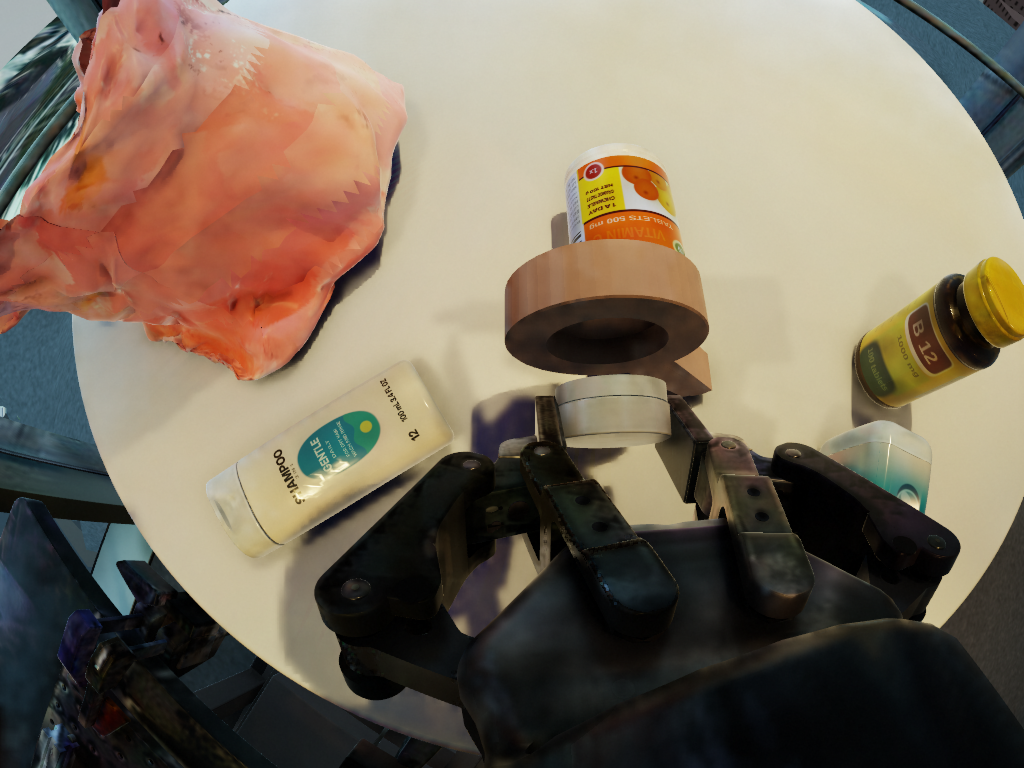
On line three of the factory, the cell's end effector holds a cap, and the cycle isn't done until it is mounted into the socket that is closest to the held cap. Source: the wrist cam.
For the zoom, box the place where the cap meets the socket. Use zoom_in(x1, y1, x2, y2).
zoom_in(480, 260, 740, 520)
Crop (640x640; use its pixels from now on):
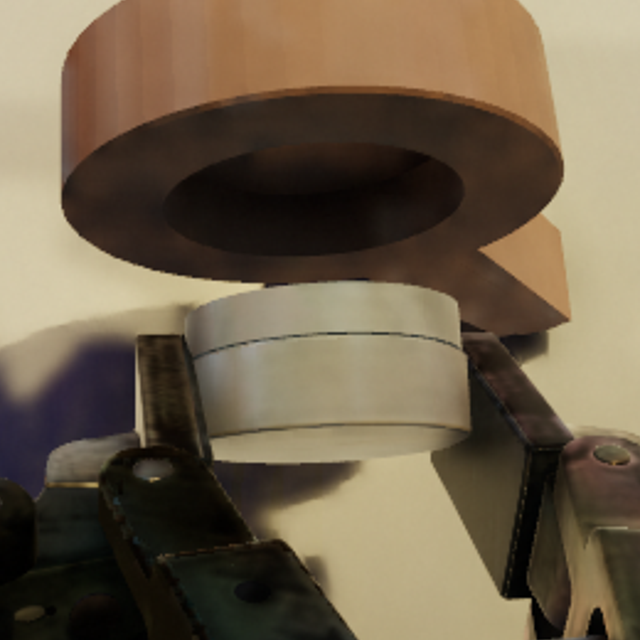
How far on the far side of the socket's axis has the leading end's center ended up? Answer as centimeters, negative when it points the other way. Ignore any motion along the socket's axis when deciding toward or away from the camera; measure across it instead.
0.01
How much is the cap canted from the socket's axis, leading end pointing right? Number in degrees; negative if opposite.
0.7
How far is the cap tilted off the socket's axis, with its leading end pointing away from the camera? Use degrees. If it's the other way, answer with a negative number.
-3.1
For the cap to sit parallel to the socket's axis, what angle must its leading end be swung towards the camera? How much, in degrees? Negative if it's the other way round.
-3.1
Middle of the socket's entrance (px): (314,206)
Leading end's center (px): (321,317)
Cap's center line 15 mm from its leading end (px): (326,425)
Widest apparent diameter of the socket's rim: 301 px
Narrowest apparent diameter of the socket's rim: 113 px
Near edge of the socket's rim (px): (309,143)
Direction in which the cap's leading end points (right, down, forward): [-0.01, -0.97, 0.24]
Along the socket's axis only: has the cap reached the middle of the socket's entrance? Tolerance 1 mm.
No
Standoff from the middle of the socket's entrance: 1.64 cm
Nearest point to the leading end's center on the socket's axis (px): (322,317)
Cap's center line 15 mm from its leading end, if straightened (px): (327,424)
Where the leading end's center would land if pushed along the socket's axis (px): (313,206)
